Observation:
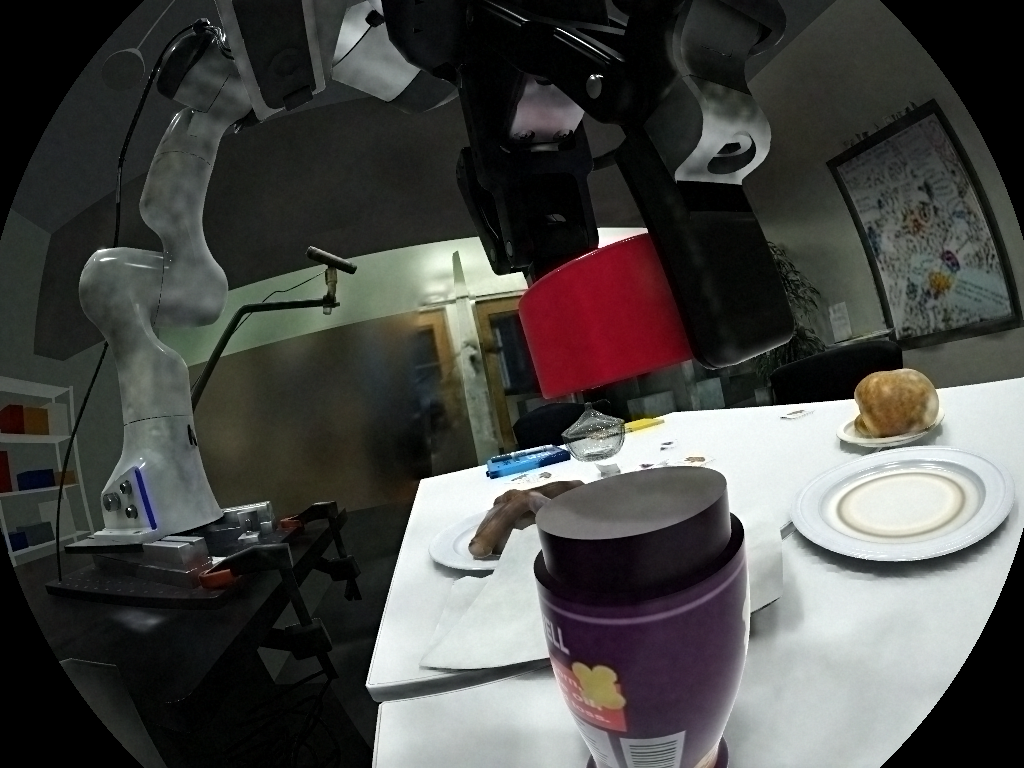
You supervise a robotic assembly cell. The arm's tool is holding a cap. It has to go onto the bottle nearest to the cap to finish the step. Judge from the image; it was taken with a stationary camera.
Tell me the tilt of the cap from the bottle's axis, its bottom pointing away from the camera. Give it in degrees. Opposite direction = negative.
1.7
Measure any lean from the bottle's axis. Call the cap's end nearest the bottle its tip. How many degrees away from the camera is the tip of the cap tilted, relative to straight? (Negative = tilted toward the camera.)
1.7°
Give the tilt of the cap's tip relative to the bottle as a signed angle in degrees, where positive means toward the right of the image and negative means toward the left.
+2.8°
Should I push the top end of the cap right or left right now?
Right
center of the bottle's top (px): [630, 496]
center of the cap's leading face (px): [656, 366]
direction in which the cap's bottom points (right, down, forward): [0.27, 0.96, -0.04]
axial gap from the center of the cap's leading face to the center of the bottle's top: 26.0 mm
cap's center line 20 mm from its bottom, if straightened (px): [632, 276]
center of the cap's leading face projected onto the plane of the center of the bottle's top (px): [679, 484]
